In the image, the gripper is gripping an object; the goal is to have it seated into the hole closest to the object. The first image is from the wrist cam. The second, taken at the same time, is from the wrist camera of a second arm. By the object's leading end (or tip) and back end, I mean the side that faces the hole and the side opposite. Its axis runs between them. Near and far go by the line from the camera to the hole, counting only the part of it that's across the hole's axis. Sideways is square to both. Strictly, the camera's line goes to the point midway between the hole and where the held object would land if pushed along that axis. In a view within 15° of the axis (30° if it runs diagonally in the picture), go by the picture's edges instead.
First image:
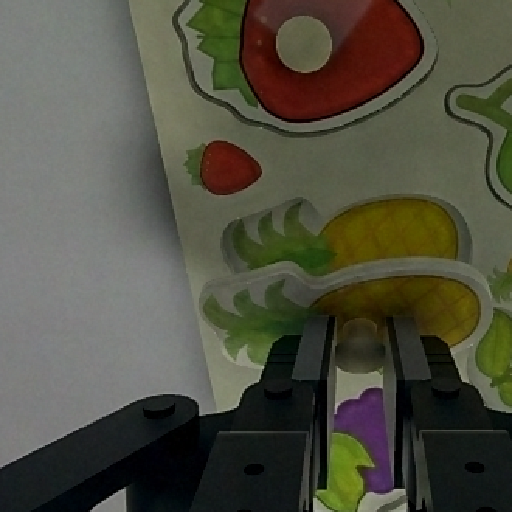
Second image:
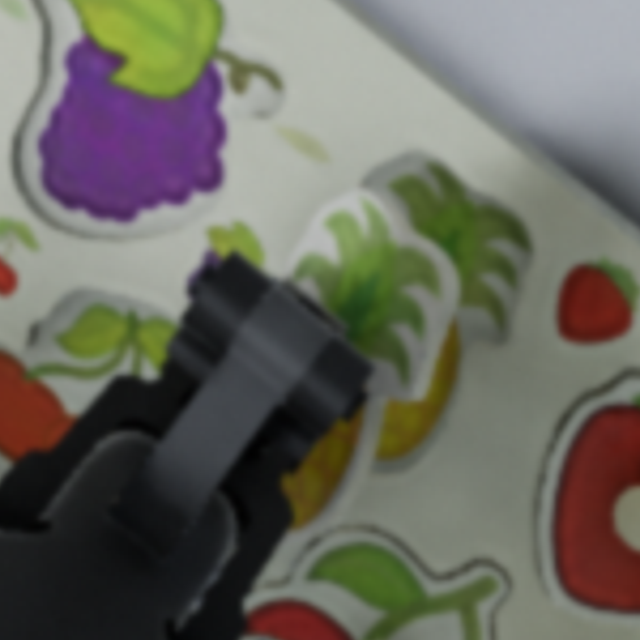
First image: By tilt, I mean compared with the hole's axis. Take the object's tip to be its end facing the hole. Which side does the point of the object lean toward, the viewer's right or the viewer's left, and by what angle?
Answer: The viewer's right, 2°

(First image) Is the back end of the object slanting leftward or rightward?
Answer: It slants leftward.

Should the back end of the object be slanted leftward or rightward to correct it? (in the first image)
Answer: It should be slanted rightward.

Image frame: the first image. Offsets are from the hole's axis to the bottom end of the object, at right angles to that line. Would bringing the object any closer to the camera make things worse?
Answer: Yes

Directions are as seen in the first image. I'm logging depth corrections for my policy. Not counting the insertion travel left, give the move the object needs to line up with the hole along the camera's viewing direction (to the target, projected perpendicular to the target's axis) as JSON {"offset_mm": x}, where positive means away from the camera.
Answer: {"offset_mm": 2.0}

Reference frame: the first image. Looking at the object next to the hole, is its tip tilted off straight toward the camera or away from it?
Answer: Its tip is tilted off toward the camera.

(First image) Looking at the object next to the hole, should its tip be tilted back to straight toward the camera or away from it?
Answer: Its tip should be tilted back away from the camera.

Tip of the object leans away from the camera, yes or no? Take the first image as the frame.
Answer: No
